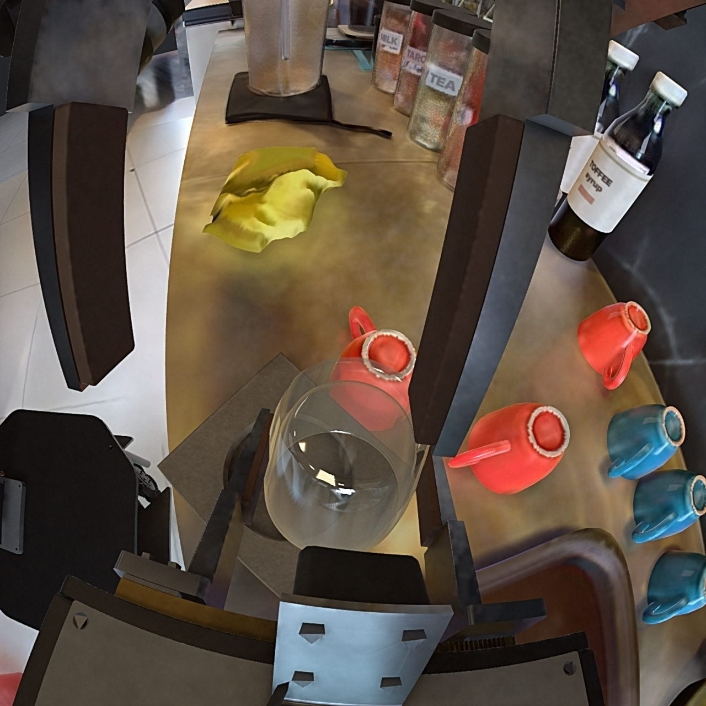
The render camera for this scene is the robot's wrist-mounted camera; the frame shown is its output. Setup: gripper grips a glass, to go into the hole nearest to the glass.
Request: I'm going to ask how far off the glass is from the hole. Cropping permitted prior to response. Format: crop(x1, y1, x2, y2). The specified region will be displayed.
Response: crop(140, 286, 560, 706)
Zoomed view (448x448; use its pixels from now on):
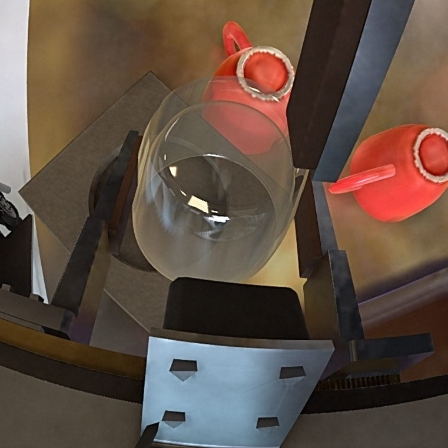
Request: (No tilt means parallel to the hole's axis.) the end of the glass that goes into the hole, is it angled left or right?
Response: left
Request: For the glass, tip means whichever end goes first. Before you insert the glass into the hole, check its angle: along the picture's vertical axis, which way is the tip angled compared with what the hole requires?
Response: Down
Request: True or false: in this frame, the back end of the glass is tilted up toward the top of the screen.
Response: True
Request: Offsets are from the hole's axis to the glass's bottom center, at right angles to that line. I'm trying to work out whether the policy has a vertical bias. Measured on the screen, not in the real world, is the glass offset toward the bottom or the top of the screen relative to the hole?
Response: Bottom
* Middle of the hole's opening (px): [157, 202]
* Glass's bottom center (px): [207, 217]
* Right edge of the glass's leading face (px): [279, 218]
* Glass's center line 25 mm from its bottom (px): [213, 200]
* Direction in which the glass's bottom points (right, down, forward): [-0.14, 0.64, 0.75]
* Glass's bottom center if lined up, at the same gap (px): [156, 200]
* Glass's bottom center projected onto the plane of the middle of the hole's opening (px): [206, 219]
